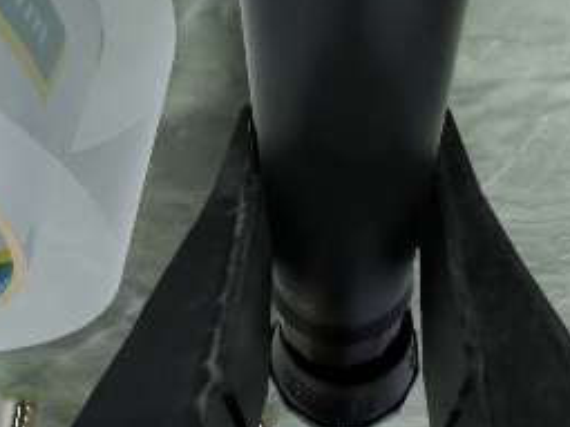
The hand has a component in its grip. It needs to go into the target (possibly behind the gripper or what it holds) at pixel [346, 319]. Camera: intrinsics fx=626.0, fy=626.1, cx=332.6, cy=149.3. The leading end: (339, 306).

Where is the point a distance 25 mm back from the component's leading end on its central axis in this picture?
(341, 266)

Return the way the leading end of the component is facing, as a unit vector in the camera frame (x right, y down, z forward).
[-0.01, 0.62, 0.78]

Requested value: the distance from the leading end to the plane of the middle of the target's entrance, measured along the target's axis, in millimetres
4 mm

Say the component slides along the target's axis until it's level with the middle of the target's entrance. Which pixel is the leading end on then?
(339, 312)

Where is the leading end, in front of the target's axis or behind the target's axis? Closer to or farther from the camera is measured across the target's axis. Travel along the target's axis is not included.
behind

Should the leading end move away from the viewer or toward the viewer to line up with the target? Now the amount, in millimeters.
toward, 2 mm

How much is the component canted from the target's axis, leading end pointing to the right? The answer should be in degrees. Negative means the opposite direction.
0

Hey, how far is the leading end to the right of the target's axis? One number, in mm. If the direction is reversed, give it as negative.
-2

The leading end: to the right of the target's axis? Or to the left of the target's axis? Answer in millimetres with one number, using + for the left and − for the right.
2

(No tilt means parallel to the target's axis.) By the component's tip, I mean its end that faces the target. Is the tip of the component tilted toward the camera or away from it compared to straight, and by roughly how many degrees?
Away from the camera, 2°
